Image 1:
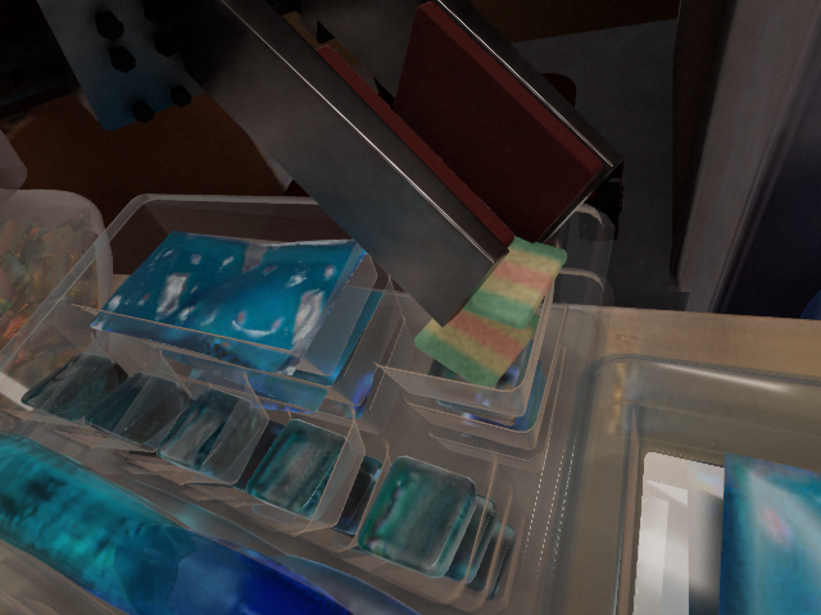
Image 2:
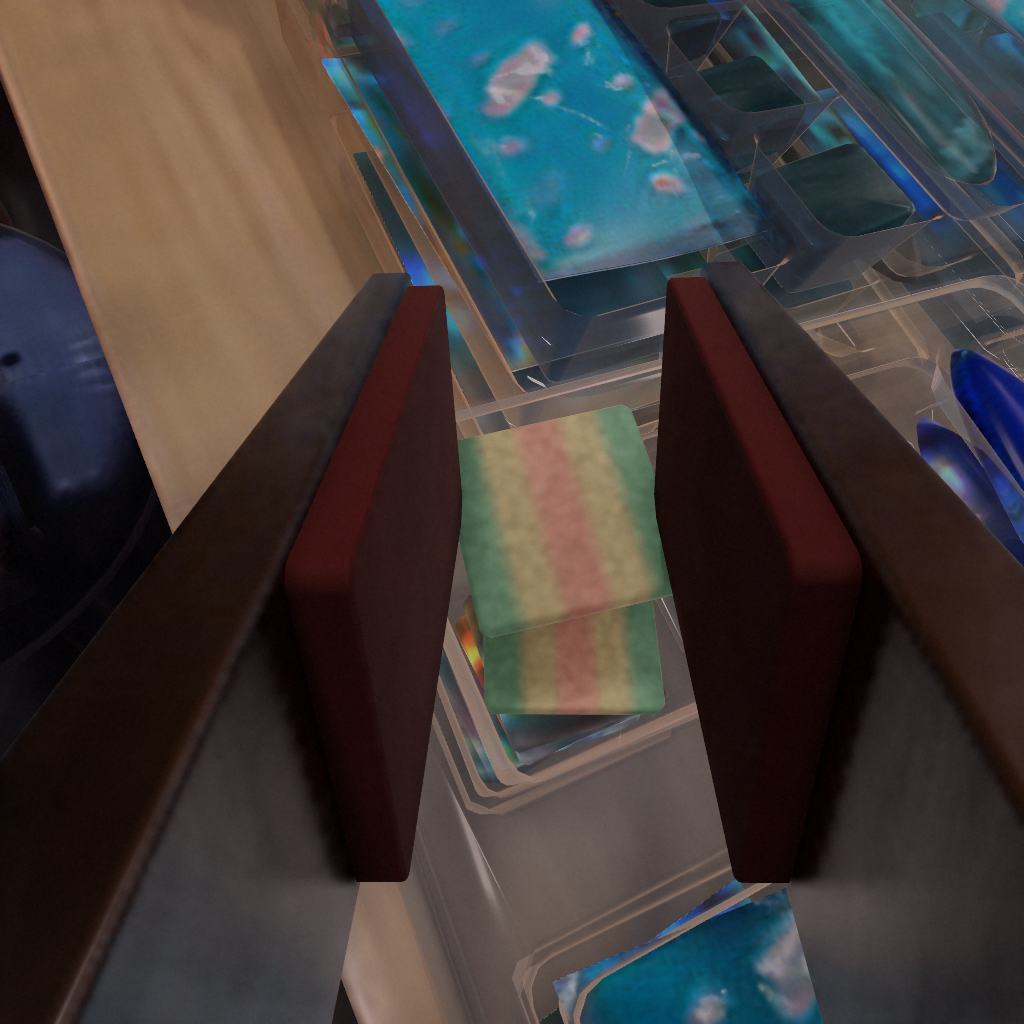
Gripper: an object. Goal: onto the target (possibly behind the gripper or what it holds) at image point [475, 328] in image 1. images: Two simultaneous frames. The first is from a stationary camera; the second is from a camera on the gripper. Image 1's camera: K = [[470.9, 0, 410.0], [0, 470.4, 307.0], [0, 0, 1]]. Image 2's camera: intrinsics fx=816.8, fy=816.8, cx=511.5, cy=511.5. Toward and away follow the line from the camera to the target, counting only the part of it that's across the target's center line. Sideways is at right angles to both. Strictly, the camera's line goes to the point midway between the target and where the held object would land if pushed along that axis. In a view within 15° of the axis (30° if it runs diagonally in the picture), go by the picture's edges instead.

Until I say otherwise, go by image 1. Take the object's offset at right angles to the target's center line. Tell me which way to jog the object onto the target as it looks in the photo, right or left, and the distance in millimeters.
Left, 6.5 millimeters
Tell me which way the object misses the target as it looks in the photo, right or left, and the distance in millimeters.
Right, 6.5 millimeters
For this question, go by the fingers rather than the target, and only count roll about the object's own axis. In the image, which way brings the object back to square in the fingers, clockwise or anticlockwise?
clockwise
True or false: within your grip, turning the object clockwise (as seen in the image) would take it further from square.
False
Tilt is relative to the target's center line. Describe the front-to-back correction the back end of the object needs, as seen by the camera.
Leaning toward the camera
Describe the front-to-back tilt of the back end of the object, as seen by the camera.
Leaning away from the camera
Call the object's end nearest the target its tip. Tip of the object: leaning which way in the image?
Left
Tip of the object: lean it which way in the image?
Right
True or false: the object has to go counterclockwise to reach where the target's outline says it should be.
False.
